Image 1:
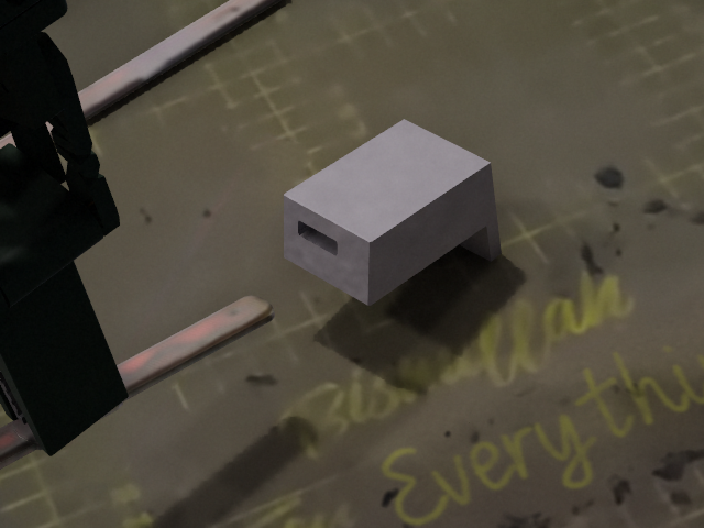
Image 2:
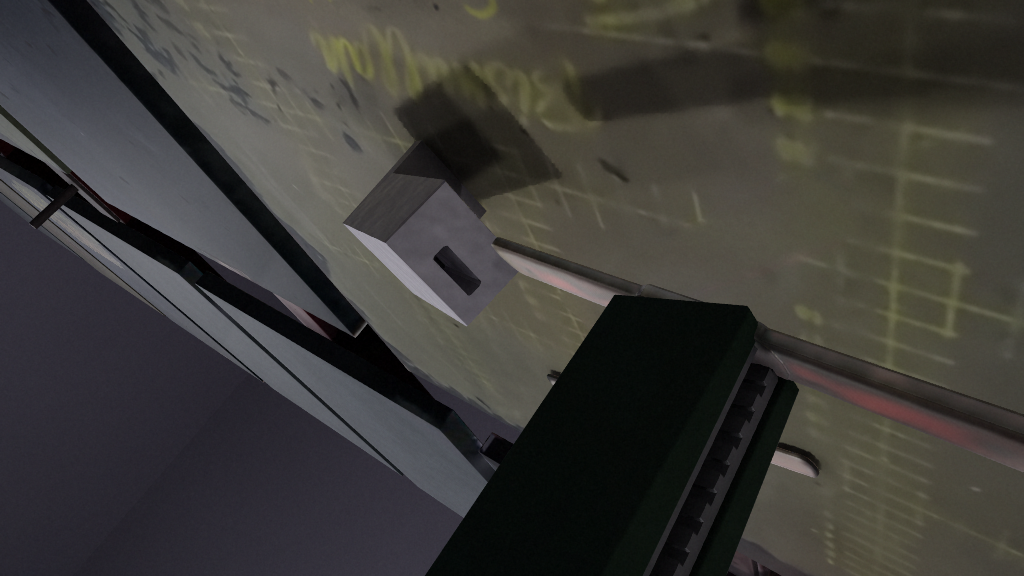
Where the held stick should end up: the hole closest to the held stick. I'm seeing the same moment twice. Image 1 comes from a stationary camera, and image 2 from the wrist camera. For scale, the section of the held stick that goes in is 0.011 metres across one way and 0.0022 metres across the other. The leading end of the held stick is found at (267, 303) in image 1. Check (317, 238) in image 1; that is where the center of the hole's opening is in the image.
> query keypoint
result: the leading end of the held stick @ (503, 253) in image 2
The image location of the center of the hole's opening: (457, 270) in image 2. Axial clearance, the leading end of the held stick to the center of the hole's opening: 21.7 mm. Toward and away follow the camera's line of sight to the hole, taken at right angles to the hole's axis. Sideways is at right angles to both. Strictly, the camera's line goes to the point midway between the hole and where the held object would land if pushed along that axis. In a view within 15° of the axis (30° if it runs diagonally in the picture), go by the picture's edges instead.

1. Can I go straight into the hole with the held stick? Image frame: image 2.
Not yet. Swing the held stick's tail end 9.4° toward the viewer, pivoting on its leading end. Twist it 5.5° clockwise, as seen from its tail end. Move the held stick 7.4 mm toward the bottom of the picture. Then guide it straight in.

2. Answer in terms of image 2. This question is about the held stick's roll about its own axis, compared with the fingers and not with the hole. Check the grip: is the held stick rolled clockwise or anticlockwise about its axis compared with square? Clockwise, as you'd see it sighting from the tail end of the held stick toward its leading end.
Anticlockwise

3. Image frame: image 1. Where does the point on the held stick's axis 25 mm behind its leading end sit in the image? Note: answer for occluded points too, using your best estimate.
(186, 347)

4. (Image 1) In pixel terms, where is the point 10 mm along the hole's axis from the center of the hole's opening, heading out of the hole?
(290, 255)

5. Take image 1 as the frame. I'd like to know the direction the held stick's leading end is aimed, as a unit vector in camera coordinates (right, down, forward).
[0.77, -0.42, 0.47]

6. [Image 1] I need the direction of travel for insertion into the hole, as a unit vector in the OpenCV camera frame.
[0.67, -0.45, 0.60]

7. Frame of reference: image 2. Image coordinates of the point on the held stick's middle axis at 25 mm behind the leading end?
(573, 278)

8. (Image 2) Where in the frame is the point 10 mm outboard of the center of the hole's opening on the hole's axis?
(472, 277)

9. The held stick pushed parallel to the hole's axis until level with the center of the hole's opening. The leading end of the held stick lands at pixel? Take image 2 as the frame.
(467, 241)

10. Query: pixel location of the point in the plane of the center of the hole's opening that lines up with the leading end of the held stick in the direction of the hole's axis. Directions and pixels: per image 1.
(326, 264)

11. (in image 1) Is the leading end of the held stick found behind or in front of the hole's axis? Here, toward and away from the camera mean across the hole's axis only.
Behind

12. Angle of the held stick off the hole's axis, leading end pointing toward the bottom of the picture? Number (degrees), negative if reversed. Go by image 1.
4.5

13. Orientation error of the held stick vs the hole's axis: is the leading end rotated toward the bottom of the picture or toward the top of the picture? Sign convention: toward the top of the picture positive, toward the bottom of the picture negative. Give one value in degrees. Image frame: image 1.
-4.5
